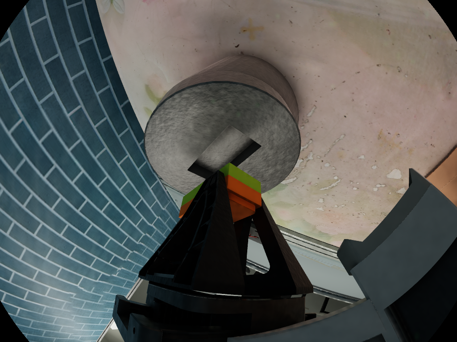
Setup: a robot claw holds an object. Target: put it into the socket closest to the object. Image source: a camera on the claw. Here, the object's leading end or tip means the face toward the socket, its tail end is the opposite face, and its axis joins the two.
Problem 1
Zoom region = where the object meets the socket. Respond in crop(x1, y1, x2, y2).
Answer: crop(140, 90, 290, 240)
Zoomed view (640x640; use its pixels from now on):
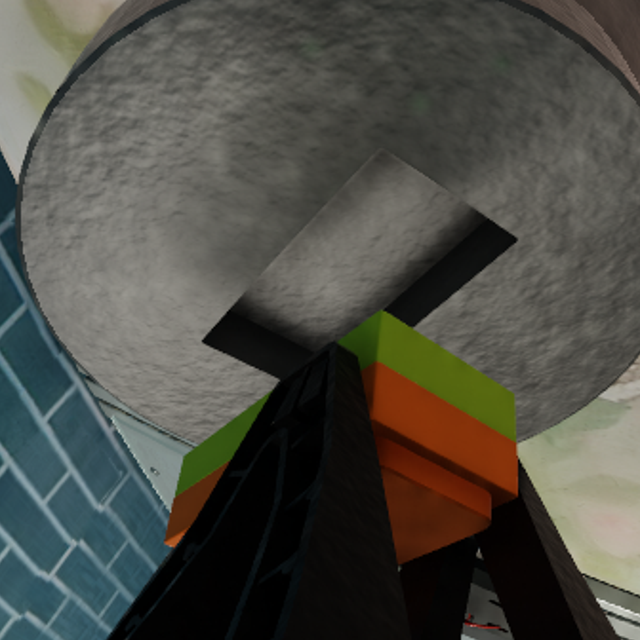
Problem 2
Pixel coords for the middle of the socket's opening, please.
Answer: (348, 293)
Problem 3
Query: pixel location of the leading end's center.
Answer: (333, 429)
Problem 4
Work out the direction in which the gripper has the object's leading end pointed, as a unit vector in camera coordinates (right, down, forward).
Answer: [0.07, -0.76, 0.64]
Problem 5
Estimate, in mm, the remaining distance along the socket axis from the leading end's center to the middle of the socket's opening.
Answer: 36.3 mm
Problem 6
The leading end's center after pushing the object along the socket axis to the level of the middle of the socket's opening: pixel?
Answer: (339, 292)
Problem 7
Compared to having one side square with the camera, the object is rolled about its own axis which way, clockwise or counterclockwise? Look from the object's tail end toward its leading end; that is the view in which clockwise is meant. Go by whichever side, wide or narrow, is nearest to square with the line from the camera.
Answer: clockwise
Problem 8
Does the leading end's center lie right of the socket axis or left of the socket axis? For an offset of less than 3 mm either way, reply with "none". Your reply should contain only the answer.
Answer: none
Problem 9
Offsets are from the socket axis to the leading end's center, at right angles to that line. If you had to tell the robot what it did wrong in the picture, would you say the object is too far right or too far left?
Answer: I'd say it's too far left.
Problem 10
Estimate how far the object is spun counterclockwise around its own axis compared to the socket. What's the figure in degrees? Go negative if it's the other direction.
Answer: -2
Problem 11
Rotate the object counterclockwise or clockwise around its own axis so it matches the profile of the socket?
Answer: counterclockwise
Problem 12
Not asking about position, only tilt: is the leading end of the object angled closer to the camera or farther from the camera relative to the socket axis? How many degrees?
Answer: closer, 2 degrees
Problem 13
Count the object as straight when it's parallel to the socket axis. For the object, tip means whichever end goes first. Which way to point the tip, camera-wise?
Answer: Away from the camera.
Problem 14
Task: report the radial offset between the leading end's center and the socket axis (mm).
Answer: 1.8 mm
